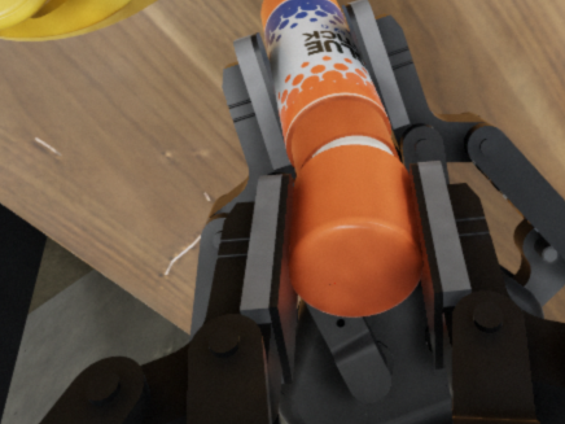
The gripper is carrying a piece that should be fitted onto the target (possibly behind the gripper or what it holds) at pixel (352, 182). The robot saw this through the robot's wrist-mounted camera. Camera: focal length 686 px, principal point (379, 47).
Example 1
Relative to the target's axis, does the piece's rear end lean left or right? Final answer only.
Left
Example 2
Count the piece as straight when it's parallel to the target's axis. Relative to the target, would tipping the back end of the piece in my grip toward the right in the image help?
Yes
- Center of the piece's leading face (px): (353, 191)
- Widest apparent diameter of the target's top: 96 px
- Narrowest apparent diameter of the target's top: 73 px
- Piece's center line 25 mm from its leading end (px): (356, 275)
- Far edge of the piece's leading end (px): (366, 234)
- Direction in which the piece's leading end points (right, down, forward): [-0.06, -0.48, 0.87]
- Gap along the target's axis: 3.8 mm
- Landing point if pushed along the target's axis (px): (349, 181)
